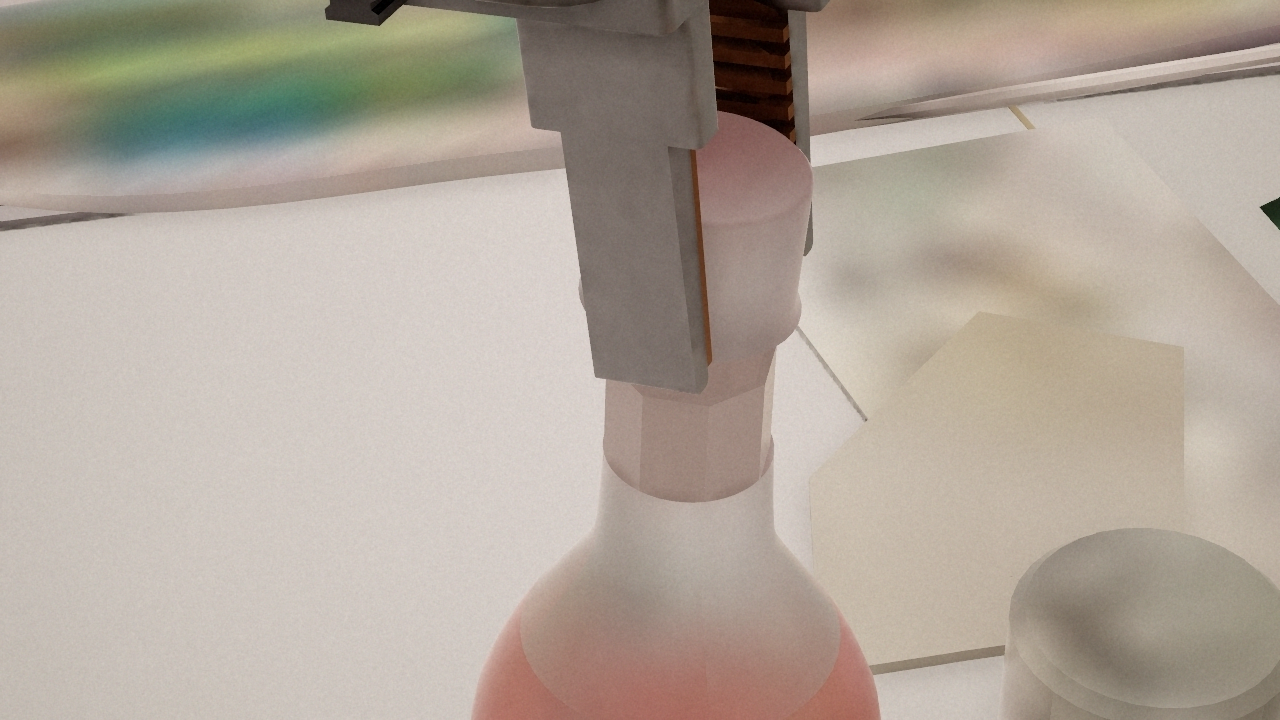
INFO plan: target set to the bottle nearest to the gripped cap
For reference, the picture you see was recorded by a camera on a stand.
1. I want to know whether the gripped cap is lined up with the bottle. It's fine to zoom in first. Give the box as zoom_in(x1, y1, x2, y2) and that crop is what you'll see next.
zoom_in(500, 140, 850, 490)
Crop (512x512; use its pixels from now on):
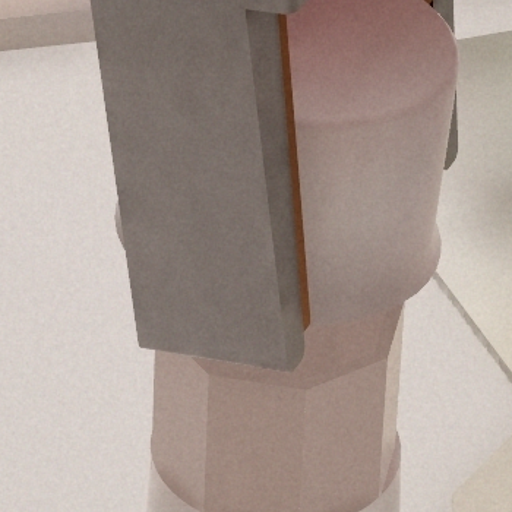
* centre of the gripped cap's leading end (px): x=278, y=229
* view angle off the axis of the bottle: 52°
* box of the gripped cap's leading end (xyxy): [115, 138, 440, 325]
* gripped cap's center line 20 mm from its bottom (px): x=301, y=54

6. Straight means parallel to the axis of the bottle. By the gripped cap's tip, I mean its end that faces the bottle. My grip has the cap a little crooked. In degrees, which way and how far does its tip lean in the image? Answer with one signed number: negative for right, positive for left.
4°

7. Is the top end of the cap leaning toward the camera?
No

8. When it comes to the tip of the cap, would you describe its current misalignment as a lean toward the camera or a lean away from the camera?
Toward

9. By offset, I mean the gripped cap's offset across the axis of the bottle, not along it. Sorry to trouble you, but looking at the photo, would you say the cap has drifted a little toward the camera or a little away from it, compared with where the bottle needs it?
away

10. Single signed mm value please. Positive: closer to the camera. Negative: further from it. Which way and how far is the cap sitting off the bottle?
-2
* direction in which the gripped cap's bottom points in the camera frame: [-0.10, 0.81, 0.58]
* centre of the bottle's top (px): x=281, y=310
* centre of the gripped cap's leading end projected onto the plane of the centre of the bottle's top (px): x=275, y=295
